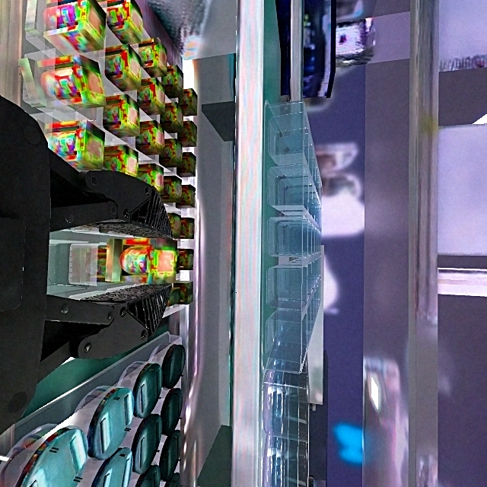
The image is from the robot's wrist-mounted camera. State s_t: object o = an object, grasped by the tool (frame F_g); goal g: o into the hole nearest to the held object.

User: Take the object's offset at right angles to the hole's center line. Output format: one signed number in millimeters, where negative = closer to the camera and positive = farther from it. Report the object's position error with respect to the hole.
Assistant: 16
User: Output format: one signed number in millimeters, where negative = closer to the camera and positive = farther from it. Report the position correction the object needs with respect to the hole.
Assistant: -16
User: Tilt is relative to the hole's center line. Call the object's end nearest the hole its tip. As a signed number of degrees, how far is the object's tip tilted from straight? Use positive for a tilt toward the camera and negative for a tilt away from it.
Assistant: -21°
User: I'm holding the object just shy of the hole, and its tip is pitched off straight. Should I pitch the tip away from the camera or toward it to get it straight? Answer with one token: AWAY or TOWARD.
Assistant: TOWARD
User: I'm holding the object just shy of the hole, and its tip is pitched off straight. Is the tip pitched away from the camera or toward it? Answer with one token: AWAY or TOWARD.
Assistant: AWAY
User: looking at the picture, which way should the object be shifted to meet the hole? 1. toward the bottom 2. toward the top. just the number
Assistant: 1
